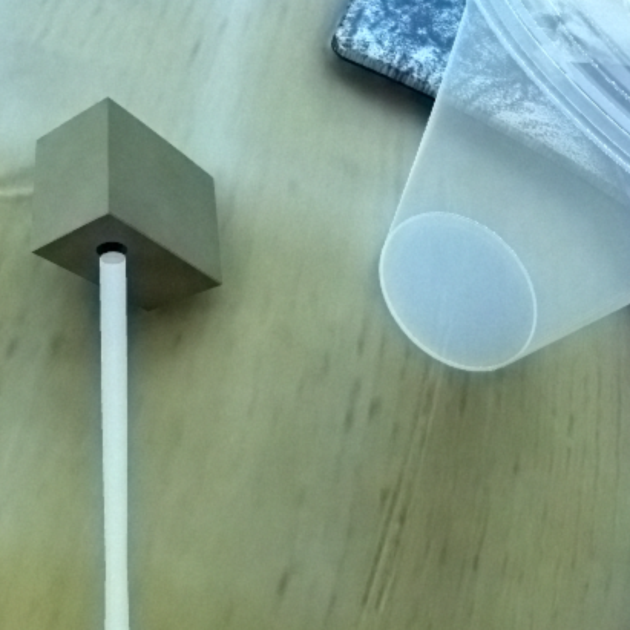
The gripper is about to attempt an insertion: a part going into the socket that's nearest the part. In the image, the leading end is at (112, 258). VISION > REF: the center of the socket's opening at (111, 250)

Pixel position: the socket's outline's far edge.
(111, 258)

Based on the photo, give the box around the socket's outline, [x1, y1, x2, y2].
[95, 241, 127, 258]

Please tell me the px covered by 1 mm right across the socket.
3.9

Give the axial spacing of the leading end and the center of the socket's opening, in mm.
0.5

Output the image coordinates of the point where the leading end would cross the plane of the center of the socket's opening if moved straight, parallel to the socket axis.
(112, 256)

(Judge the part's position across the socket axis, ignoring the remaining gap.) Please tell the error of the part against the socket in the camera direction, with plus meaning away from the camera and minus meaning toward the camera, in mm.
+3.2 mm

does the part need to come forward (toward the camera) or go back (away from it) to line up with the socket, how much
forward, 3.2 mm

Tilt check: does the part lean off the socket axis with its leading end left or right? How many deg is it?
0.2 deg left
